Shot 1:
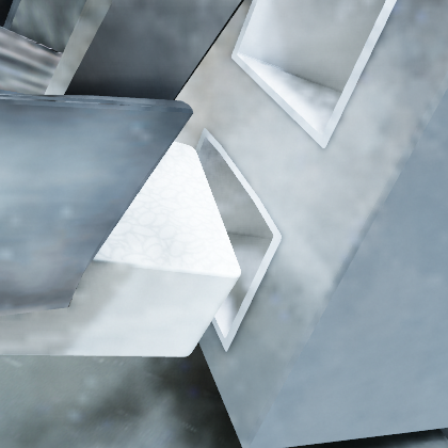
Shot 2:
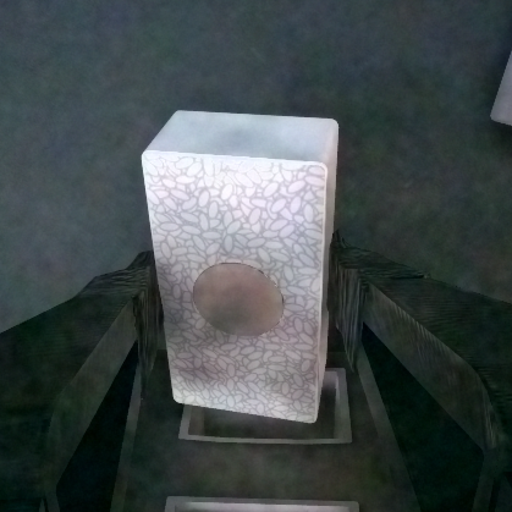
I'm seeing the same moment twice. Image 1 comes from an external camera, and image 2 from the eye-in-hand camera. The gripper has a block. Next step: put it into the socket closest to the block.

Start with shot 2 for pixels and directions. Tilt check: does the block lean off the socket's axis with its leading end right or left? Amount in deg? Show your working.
Leading end at (252, 382)
50 mm back along its center line: (245, 218)
If it were straight, that would be at (245, 216)
The difference has a component of 0.5 px left
At about 4.59 px/mm, that's 0.5 / 4.59 = 0.1 mm
Its back end leans asin(0.1 / 50) = 0° that way
So: 0°
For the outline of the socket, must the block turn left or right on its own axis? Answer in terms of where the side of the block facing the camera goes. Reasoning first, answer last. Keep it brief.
Across its leading end, its midline runs from (186, 373) to (321, 392)
Matched to the socket, that would run from (183, 381) to (321, 384)
So it's rolled about 9° left
So: Right
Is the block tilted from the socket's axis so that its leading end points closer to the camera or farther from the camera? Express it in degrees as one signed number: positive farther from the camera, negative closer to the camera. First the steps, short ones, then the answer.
If it were straight, the block would be seen about 45° from end-on
It's seen about 44° from end-on
Its back end leans 45 - 44 = 1° closer to the camera, so its leading end points farther from the camera
So: +1
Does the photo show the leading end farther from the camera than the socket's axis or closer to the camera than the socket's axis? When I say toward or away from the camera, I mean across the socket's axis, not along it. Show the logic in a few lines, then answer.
Shot 2: leading end at (252, 382), socket at (266, 402)
Shot 1: leading end at (194, 245), socket at (214, 227)
Let g be the gap along the axis, d the offset away from shot 2's camera, and s the offset to the right in shot 2
s ≈ -3.4 mm
In shot 2 it looks 4.9 mm out along the axis: 0.68 g + 0.73 d + 0.01 s = 4.9
In shot 1 it looks 3.8 mm across the axis (down is positive): 0.9 d - 0.44 s = 3.8
Solving: g = 4.5 mm, d = 2.6 mm
So: Farther
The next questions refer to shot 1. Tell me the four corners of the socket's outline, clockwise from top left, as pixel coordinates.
(206, 133), (275, 232), (225, 339), (171, 224)
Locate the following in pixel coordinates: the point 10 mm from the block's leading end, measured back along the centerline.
(143, 237)
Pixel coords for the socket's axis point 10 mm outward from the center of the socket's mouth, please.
(166, 220)
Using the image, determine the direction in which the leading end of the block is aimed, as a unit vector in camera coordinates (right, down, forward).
[0.79, 0.15, 0.60]
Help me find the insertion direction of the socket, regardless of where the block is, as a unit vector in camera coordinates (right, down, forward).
[0.80, 0.13, 0.59]
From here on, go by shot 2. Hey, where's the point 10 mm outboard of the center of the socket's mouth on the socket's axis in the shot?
(265, 374)
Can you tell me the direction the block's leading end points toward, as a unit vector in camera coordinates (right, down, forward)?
[0.03, 0.85, 0.53]
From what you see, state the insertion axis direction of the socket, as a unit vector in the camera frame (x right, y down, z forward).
[0.03, 0.86, 0.51]
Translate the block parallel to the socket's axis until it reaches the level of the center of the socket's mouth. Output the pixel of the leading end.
(252, 395)
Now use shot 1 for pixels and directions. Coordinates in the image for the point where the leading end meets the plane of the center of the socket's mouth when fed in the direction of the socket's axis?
(216, 247)
